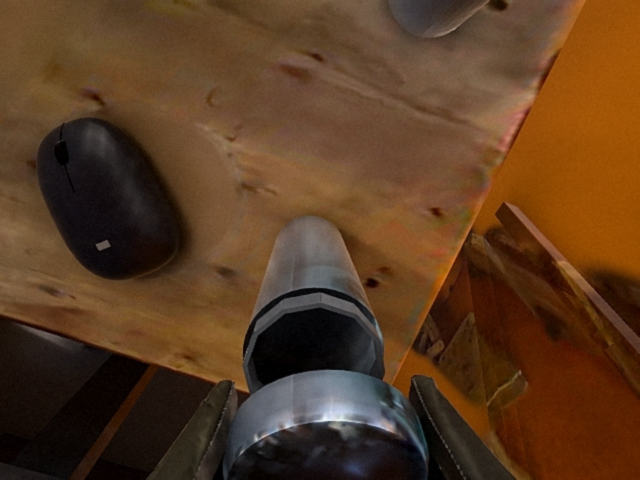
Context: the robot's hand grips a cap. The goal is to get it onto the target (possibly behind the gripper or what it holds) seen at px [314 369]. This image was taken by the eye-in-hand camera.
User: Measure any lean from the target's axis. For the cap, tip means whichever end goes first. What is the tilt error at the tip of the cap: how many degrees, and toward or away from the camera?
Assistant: 13° toward the camera

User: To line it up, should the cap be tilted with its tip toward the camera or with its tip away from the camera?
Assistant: Tilt it 13° with its tip away from the camera.

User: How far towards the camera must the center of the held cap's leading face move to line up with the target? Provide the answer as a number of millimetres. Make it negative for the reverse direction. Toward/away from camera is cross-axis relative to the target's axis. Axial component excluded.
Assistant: 3.5

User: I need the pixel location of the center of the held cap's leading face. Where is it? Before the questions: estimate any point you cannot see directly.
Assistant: [324, 440]

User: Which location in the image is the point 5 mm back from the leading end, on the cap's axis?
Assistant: [325, 460]

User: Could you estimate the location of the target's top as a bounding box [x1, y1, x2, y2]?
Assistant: [243, 303, 384, 428]

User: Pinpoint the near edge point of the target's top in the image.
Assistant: [310, 303]

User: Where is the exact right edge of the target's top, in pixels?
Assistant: [385, 364]

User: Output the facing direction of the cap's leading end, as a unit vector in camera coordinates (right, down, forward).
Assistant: [-0.04, -0.45, 0.89]

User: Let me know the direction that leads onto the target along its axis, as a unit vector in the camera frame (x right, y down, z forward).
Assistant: [-0.04, -0.24, 0.97]

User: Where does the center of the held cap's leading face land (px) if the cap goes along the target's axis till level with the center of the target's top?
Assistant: [320, 379]
